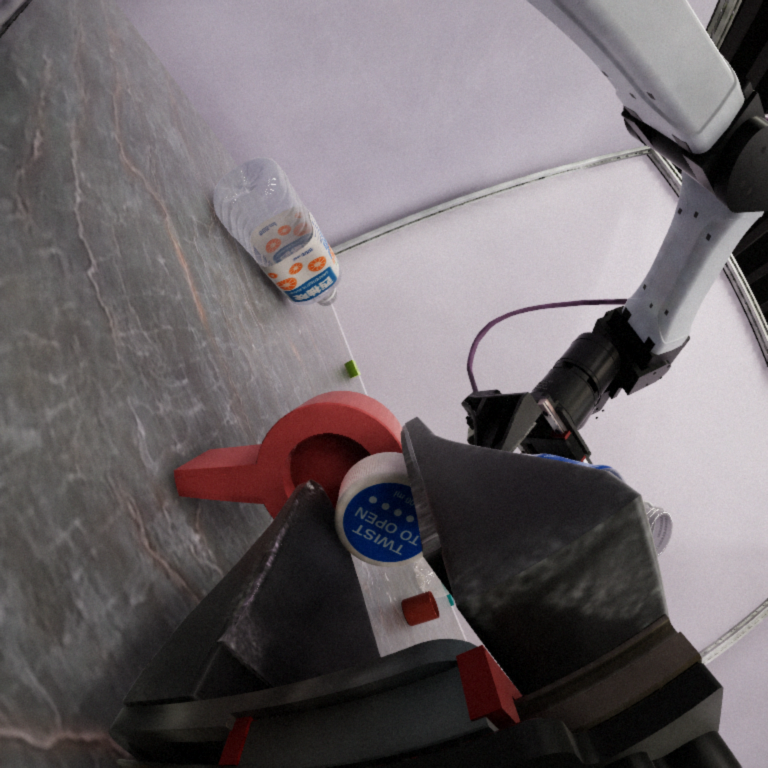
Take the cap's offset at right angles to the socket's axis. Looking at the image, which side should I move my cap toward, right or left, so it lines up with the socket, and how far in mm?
Left, 19.1 mm

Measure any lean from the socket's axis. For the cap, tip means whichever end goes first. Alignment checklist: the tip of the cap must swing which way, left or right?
right

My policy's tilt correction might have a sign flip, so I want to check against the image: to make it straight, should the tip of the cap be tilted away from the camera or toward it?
The tip should be tilted away from the camera.

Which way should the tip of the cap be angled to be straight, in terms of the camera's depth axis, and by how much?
Away from the camera, 3°
